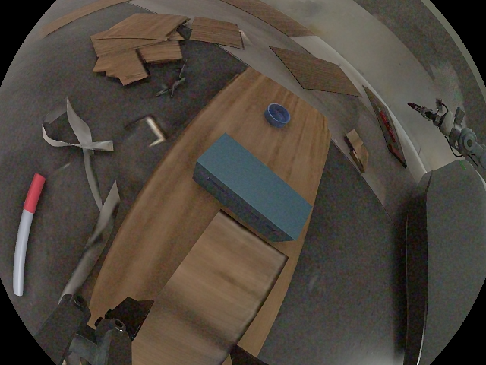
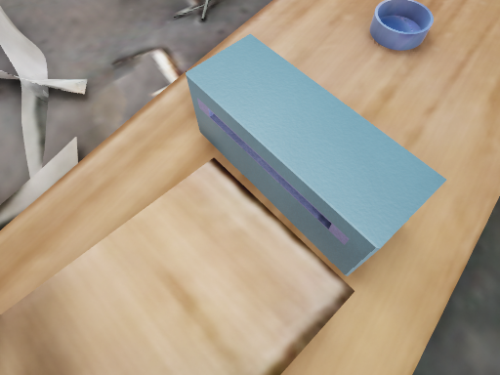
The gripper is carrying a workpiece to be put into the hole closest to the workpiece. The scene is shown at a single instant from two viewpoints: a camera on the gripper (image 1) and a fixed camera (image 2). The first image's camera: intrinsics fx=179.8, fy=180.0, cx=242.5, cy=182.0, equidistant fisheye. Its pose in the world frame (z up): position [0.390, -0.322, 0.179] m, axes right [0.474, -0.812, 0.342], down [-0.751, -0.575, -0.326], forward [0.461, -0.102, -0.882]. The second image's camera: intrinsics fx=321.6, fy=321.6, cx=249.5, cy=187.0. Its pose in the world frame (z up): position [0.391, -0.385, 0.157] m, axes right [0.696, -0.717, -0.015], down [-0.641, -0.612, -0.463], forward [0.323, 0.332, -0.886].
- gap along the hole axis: 12.7 mm
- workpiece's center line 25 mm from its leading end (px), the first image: (237, 264)
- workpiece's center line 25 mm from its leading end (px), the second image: (215, 271)
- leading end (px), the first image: (255, 235)
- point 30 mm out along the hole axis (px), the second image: (197, 214)
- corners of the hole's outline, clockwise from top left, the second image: (208, 108), (331, 223), (328, 229), (209, 117)
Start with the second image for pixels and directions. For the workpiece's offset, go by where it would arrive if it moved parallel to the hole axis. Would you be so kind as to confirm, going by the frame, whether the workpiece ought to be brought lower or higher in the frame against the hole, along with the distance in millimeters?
Higher, 16.8 mm
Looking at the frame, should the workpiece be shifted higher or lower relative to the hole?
Higher
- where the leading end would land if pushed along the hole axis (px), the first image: (264, 220)
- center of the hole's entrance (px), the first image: (242, 206)
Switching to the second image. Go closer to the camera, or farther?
Farther.
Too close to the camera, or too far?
Too close.
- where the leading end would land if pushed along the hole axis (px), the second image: (303, 194)
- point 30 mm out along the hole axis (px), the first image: (218, 238)
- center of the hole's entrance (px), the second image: (263, 164)
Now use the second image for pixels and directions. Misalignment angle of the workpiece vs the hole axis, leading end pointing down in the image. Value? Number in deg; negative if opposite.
-1
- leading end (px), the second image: (276, 217)
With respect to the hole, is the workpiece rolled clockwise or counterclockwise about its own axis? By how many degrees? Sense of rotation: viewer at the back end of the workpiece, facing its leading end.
3 degrees counterclockwise
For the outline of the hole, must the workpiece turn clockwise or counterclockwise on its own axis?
clockwise
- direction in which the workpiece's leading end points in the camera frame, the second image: [0.74, -0.60, 0.32]
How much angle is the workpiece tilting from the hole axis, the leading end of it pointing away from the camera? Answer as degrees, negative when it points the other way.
1
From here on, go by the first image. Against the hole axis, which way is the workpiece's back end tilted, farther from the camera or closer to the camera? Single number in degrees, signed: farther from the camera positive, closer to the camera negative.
-1
